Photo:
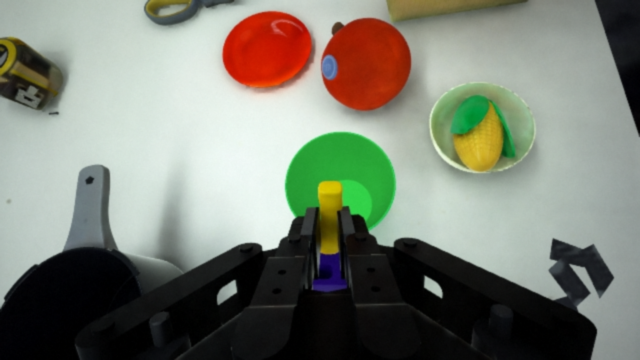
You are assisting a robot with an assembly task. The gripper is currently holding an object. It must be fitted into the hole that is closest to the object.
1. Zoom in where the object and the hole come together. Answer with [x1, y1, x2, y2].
[270, 180, 380, 290]
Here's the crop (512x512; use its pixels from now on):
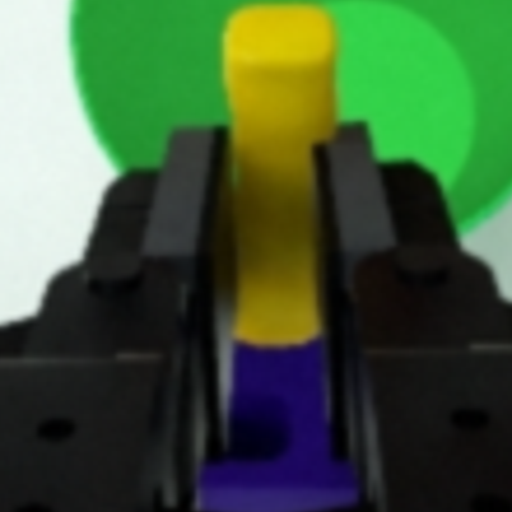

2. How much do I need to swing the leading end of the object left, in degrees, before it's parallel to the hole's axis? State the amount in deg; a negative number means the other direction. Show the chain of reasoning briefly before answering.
Leading end at x=275, y=320
50 mm back along its center line: x=278, y=40
If it were straight, that would be at x=282, y=46
The difference has a component of 3.4 px left
At about 9.36 px/mm, that's 3.4 / 9.36 = 0.4 mm
Its rear end leans asin(0.4 / 50) = 0° that way
So: 0

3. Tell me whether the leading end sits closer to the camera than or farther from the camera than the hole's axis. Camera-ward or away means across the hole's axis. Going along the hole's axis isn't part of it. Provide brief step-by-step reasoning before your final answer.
Leading end at x=275, y=320, hole at x=244, y=426
Gap along the axis ≈ 23.5 mm
Pushed straight in, it lands at x=272, y=415
Its miss has a component of 11.4 px farther from the camera
Scale that way ≈ 6.33 px/mm
Offset = 11.4 / 6.33 = 1.8 mm
So: farther

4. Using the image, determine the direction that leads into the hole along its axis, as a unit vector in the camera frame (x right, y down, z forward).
[0.01, 0.74, 0.67]

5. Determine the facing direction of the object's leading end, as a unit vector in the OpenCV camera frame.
[0.01, 0.75, 0.66]

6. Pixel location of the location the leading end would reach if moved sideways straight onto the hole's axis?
x=244, y=331
